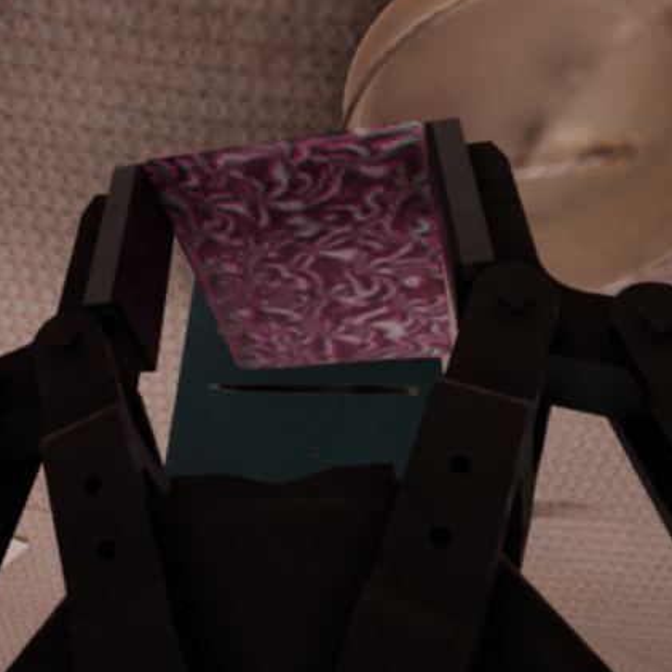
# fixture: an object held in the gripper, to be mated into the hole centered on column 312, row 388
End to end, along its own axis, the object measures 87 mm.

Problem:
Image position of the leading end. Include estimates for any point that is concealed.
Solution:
[343, 362]

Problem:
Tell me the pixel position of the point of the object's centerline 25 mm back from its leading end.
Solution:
[328, 312]

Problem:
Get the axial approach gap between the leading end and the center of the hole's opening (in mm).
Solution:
39

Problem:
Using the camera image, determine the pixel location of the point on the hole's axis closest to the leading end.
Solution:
[307, 304]

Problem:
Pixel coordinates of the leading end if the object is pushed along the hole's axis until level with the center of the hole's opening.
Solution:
[344, 447]

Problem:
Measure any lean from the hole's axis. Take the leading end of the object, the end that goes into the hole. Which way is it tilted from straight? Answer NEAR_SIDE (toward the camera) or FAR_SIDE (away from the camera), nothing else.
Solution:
FAR_SIDE

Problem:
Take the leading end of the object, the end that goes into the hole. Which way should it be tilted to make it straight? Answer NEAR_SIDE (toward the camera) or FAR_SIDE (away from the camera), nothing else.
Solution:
NEAR_SIDE

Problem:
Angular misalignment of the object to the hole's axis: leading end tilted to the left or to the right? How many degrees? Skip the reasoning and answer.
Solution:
8° right

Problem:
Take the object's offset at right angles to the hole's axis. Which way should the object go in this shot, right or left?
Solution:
It should go left.

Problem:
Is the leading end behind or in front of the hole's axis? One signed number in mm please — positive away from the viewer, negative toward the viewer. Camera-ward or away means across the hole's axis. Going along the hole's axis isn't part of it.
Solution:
-20

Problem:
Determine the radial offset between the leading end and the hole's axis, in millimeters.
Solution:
22
